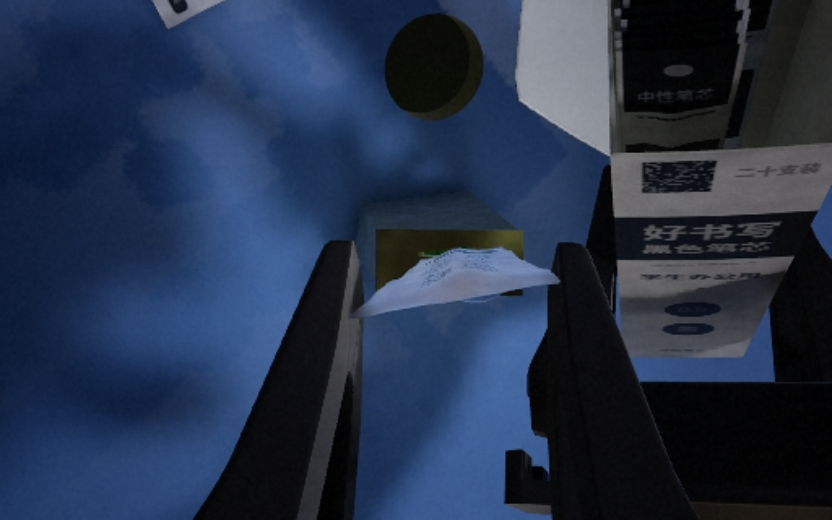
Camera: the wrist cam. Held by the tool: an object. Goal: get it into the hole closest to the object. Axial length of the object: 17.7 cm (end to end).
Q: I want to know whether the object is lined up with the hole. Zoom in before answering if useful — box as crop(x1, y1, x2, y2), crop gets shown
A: crop(370, 160, 540, 330)
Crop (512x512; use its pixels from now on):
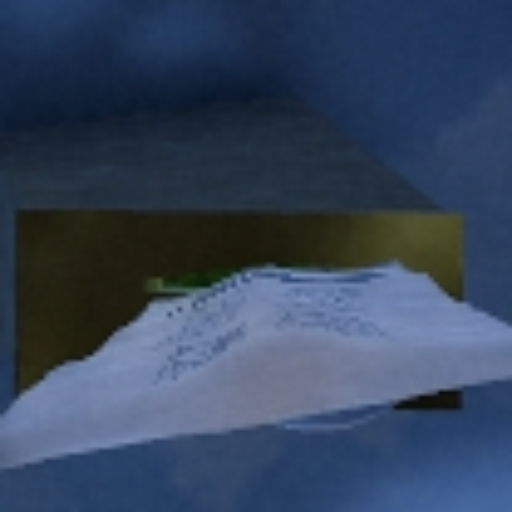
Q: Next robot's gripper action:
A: It's lined up and straight, so guide it straight in.
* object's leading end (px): [277, 282]
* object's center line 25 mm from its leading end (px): [276, 289]
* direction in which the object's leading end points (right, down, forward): [0.06, -0.04, 1.00]
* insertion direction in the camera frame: [0.04, -0.03, 1.00]
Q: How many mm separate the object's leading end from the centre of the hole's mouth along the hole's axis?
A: Can't tell exactly when looking along the axis: probably 1 to 32 mm. A side view would help.
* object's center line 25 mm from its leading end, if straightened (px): [280, 289]
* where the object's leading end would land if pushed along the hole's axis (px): [275, 276]
